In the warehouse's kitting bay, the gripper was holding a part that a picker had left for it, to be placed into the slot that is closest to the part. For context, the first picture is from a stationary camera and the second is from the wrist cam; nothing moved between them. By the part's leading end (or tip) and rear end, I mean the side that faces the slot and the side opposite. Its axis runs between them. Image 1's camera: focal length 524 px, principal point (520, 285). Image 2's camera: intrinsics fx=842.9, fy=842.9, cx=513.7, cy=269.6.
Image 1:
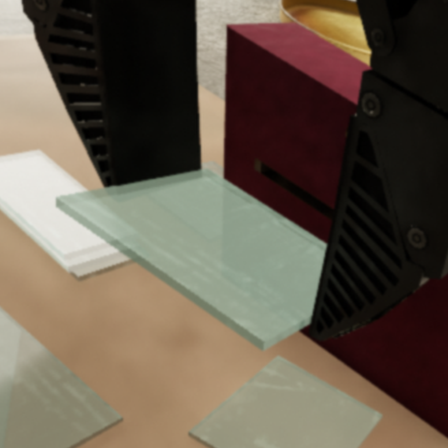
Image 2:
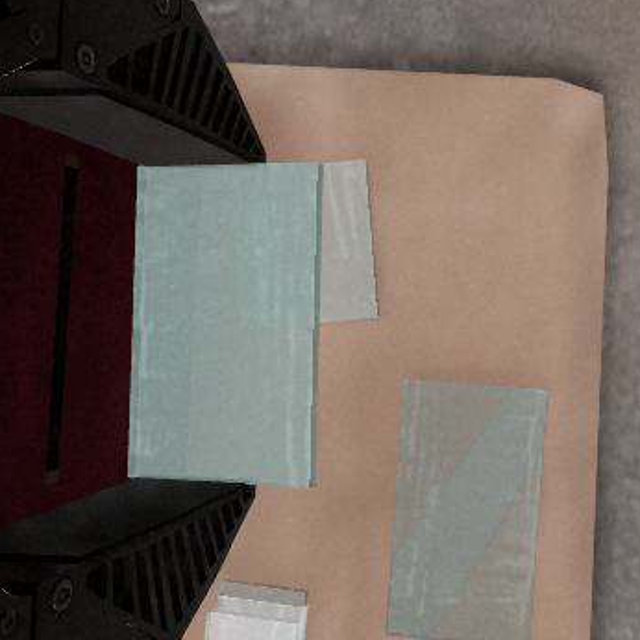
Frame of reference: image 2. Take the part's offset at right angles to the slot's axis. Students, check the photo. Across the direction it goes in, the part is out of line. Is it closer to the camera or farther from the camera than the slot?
Closer

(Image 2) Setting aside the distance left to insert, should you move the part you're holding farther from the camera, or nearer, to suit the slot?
Farther

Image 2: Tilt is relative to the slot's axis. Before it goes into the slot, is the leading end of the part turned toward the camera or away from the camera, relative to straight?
away

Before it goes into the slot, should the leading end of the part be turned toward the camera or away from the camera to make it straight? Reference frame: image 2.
toward

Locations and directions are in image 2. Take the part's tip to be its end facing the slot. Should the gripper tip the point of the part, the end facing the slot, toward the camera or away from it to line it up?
Toward the camera
